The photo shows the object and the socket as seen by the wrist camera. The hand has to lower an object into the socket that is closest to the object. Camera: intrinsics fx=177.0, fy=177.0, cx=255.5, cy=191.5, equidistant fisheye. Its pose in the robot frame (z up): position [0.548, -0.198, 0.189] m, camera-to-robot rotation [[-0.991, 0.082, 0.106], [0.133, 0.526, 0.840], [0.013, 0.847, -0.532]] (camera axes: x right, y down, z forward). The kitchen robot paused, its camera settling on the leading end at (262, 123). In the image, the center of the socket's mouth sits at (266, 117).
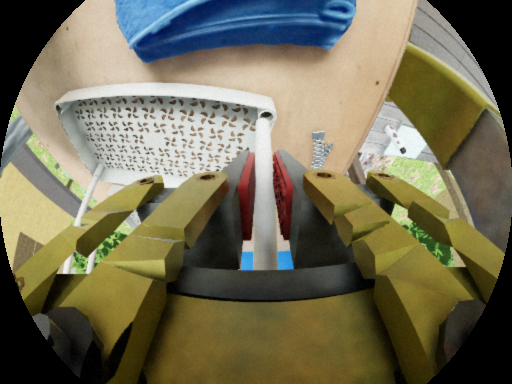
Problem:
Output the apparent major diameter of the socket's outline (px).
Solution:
13 px

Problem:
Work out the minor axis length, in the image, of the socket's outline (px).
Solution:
10 px

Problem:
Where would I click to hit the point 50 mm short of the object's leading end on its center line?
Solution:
(263, 161)

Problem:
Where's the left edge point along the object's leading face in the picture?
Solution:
(255, 124)

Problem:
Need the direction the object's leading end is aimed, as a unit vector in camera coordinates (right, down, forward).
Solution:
[0.01, -0.81, 0.58]

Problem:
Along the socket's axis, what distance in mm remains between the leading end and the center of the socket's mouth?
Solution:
9.7 mm

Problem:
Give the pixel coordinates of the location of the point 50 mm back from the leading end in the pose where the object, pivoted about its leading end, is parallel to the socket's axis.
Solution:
(265, 164)

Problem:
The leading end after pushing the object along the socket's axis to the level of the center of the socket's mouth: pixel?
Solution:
(262, 117)

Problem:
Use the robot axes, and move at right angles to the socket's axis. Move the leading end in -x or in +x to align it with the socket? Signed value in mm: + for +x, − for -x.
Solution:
-4.2

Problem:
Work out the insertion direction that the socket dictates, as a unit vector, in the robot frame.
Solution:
[0.00, 0.00, -1.00]

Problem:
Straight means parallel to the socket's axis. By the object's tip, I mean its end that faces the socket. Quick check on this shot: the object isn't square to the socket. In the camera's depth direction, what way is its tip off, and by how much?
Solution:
Away from the camera, 4°

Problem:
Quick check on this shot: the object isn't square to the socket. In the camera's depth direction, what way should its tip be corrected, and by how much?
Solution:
Toward the camera, 4°

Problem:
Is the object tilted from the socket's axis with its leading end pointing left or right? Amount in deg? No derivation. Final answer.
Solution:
right, 1 degree

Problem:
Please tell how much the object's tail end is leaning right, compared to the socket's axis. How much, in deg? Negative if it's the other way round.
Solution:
-1

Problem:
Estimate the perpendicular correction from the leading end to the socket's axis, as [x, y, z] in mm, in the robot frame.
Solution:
[-4.2, 0.2, 0.0]

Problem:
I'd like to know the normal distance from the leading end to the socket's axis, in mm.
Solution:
4.2 mm
